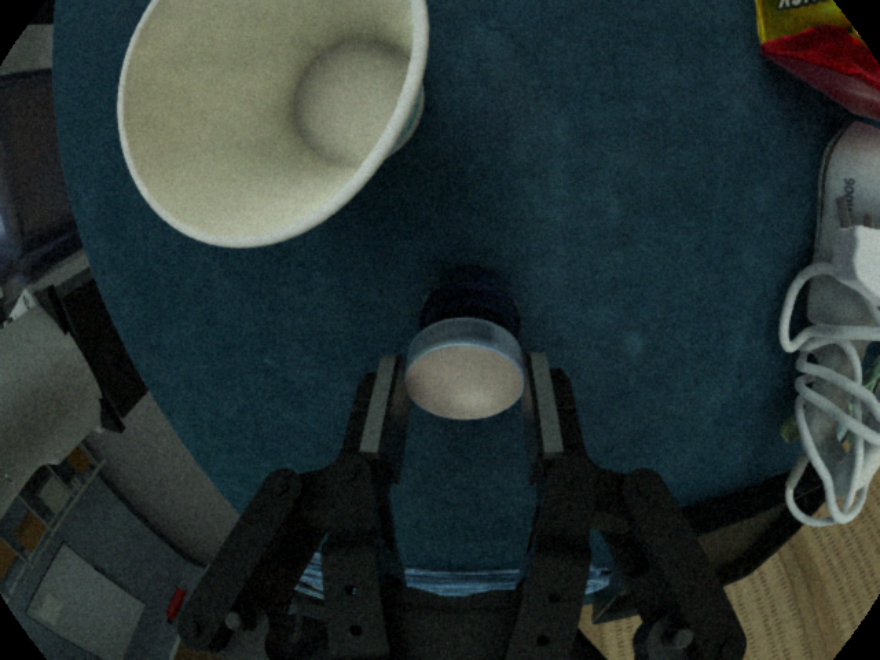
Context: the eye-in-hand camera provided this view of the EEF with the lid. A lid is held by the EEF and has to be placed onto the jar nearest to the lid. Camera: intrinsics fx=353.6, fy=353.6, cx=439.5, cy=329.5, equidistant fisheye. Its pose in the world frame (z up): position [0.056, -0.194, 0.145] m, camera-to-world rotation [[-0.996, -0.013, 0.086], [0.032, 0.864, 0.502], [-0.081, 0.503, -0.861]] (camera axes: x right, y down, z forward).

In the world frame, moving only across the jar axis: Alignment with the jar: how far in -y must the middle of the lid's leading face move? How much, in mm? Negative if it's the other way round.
0.1
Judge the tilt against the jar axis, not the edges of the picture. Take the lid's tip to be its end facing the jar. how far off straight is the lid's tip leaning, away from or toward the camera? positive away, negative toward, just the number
-12°
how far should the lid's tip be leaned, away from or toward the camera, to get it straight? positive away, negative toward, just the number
+12°
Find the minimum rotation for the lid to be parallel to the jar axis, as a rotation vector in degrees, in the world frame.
[12, 1, 0]
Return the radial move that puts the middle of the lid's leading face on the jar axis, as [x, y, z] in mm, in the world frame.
[-1.6, -0.1, 0.0]
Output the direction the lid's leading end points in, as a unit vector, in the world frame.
[0.01, -0.22, -0.98]
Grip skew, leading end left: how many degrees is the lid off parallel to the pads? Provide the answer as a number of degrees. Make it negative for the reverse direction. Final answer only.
0
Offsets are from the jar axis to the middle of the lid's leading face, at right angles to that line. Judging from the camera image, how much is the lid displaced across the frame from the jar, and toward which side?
1.6 mm toward the left
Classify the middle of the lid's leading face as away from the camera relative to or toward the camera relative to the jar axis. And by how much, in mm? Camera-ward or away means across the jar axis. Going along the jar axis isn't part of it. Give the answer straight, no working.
0.1 mm away
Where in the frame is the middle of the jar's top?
(469, 343)
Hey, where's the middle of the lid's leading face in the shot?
(464, 360)
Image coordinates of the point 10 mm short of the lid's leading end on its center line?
(464, 382)
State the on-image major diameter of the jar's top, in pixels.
95
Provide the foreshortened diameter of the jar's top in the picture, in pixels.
80
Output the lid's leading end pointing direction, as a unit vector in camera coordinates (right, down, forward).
[0.06, -0.68, 0.73]
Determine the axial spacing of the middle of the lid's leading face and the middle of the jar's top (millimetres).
11.4
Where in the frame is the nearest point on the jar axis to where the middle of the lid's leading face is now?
(469, 360)
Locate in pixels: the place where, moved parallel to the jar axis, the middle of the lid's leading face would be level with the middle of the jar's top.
(465, 343)
